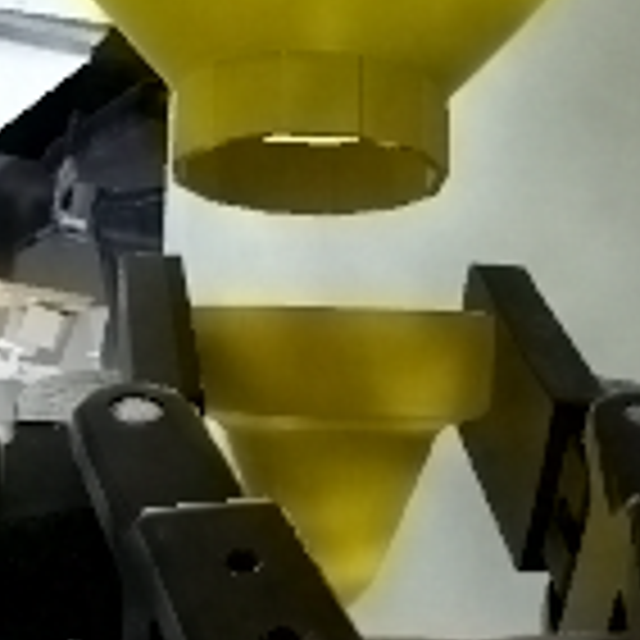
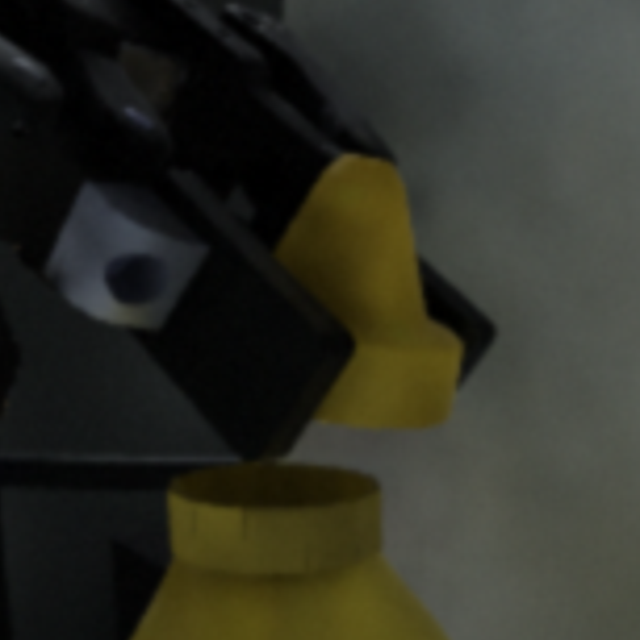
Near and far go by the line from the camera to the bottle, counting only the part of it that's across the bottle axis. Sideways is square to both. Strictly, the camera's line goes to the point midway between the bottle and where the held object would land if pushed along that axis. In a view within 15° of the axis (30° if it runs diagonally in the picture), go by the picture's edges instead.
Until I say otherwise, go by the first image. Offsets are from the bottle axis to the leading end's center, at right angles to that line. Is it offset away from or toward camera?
Away
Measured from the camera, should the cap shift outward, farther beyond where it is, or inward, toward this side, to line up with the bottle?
Inward
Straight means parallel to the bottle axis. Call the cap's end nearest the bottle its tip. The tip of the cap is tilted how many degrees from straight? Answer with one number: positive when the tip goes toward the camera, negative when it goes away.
+11°
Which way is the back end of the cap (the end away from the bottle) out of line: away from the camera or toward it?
Away from the camera
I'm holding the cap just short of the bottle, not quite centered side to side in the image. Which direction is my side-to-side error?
Rightward.
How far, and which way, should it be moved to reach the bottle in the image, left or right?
3.1 mm left
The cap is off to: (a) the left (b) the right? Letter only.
b
